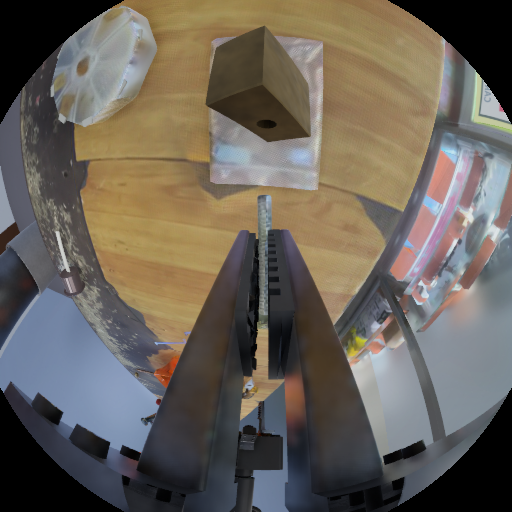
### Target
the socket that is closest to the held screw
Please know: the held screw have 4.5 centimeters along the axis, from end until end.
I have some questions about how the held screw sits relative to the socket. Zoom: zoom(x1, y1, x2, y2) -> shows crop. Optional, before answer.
zoom(180, 60, 390, 270)
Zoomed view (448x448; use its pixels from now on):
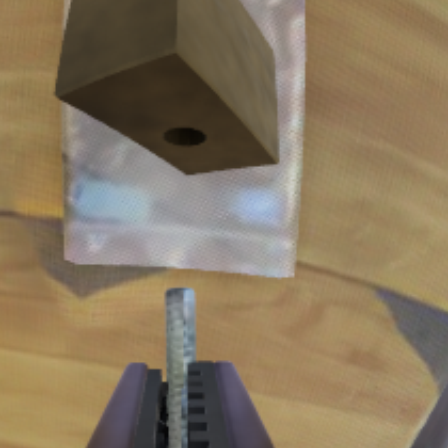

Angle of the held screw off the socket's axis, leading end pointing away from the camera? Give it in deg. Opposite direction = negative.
2

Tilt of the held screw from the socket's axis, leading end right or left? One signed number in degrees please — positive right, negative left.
-3

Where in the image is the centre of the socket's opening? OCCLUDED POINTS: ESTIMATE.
(184, 137)

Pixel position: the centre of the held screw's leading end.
(179, 289)

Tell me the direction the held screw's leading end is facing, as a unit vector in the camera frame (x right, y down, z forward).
[-0.01, -0.99, -0.16]

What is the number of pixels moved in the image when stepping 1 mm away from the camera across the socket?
2.6

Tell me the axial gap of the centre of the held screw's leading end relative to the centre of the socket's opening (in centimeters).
2.64

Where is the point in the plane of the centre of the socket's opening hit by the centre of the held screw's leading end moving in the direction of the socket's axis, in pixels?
(185, 137)

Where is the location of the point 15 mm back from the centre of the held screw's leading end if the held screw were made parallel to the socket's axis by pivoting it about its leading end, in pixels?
(175, 384)
